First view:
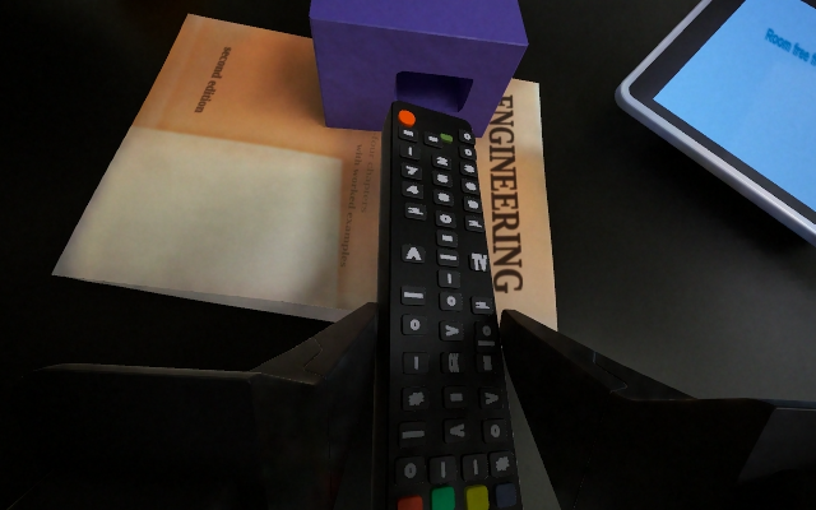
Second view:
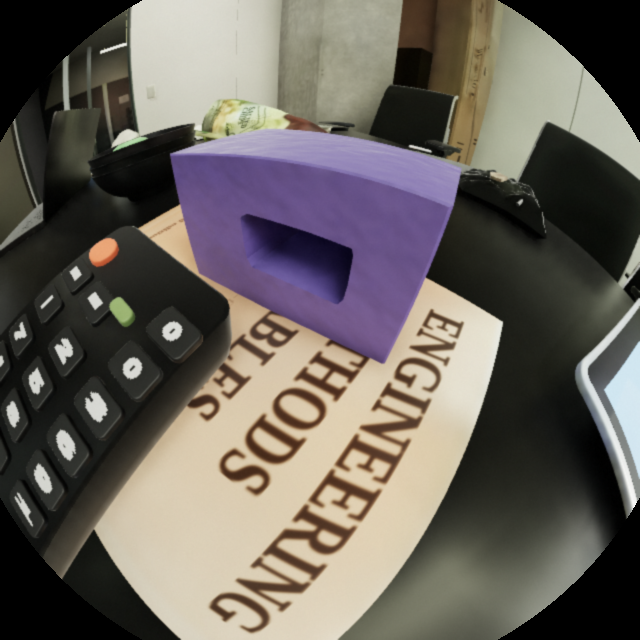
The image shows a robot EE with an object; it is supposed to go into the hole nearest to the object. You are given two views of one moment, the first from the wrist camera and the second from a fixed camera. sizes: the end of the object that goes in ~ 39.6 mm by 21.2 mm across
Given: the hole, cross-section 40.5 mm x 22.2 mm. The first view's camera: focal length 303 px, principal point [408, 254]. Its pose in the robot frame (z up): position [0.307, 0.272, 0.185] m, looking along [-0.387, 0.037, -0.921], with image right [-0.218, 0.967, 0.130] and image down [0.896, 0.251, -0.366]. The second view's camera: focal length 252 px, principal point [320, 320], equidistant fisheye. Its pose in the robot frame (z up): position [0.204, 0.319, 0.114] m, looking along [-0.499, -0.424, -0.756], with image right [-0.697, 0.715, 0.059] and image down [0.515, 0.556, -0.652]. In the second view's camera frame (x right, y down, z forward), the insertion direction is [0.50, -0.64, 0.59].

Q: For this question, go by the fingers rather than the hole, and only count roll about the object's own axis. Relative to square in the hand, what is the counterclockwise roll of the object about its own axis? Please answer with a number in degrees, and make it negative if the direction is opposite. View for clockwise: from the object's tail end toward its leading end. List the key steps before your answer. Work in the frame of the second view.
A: Across its leading end, its midline runs from [140, 247] to [236, 328]
Square in the fingers, that would run from [147, 266] to [230, 307]
So it's rolled about 20° clockwise
=> -20
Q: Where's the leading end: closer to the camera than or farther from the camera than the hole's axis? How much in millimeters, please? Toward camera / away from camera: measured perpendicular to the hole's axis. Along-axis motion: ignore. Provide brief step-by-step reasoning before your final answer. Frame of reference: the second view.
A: The second view: leading end at [179, 281], hole at [289, 257]
The first view: leading end at [425, 123], hole at [431, 93]
Let g be the gap along the axis, d the offset away from the second view's camera, and s the offset downward in the second view
s ≈ -13.2 mm
In the second view it looks 22.5 mm out along the axis: 0.75 g + 0.66 d + 0.07 s = 22.5
In the first view it looks -3.9 mm across the axis (right is positive): -0.88 d + 0.48 s = -3.9
Solving: g = 33.7 mm, d = -2.8 mm
=> Closer, 2.8 mm
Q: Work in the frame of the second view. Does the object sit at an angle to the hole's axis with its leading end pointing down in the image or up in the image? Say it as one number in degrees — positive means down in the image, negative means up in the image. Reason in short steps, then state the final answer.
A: Leading end at [179, 281]
30 mm back along its center line: [82, 374]
If it were straight, that would be at [80, 373]
The difference has a component of 1.3 px down in the image
At about 4.88 px/mm, that's 1.3 / 4.88 = 0.3 mm
Its tail end leans asin(0.3 / 30) = 1° that way, so its leading end points up in the image
=> -1
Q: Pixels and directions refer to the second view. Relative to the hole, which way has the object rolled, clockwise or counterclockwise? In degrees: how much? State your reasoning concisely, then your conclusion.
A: Across its leading end, its midline runs from [140, 247] to [236, 328]
Matched to the hole, that would run from [144, 259] to [233, 315]
So it's rolled about 13° clockwise
=> Clockwise, 13°
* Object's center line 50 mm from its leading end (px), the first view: [429, 220]
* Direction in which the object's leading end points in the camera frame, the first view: [-0.02, -0.94, 0.35]
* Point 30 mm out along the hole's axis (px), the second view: [221, 318]
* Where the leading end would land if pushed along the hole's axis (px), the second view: [270, 219]
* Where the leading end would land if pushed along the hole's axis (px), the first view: [422, 72]
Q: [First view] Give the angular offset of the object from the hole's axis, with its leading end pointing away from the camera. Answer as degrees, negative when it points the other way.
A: -1
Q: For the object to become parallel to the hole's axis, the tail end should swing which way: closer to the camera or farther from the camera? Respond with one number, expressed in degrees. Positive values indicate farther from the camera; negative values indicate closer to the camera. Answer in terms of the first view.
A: -1
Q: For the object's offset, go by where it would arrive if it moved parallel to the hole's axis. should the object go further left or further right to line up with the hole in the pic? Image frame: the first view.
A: further right
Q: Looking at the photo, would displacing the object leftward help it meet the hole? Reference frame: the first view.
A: No
